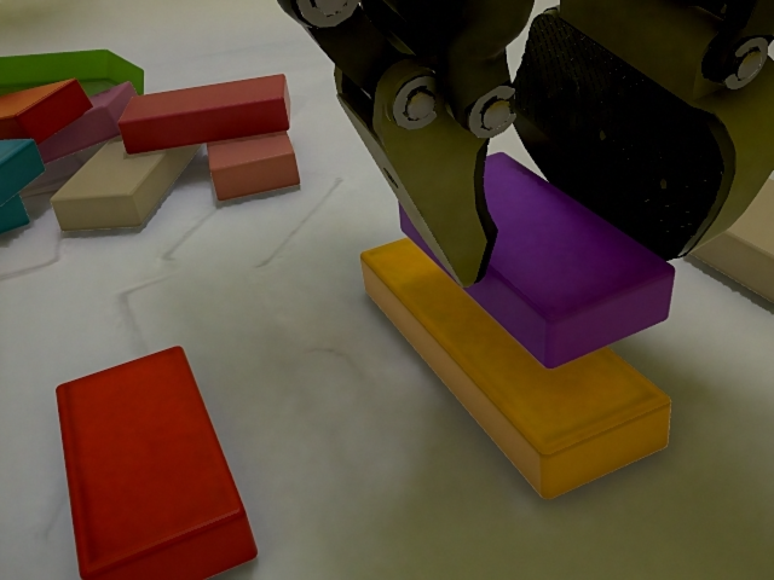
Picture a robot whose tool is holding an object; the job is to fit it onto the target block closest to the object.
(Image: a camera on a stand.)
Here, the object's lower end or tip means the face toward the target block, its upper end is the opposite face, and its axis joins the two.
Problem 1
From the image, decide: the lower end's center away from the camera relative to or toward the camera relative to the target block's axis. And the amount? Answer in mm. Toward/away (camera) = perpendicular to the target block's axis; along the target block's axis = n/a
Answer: Toward, 2 mm
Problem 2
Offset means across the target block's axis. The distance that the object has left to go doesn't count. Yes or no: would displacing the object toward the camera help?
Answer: No
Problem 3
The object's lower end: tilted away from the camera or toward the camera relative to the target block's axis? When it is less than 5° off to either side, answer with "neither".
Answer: neither
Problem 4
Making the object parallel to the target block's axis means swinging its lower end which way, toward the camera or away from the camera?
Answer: Toward
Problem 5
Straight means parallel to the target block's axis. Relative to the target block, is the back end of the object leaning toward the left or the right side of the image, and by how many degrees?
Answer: Toward the right side, 3 degrees
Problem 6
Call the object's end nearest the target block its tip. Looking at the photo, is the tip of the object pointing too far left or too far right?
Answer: It's pointing too far left.
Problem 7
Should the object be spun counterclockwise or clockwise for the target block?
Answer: Clockwise
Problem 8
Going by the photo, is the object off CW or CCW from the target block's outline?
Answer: It's off 3° CCW.
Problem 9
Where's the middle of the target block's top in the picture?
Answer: [489, 312]
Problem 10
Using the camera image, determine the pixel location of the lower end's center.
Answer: [521, 271]
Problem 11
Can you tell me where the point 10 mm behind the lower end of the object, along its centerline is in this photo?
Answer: [522, 232]
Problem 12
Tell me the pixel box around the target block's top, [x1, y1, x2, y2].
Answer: [355, 219, 677, 456]
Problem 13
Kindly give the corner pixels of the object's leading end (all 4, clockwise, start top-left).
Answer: [398, 230], [502, 195], [671, 320], [547, 374]
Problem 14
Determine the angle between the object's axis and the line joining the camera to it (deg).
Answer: 55°
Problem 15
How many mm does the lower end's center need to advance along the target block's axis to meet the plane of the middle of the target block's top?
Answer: 12 mm
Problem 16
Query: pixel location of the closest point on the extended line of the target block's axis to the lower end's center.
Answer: [486, 269]
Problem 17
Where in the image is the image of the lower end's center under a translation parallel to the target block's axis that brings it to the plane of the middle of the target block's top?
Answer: [523, 314]
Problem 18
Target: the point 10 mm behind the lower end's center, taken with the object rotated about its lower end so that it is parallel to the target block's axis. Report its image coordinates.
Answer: [520, 230]
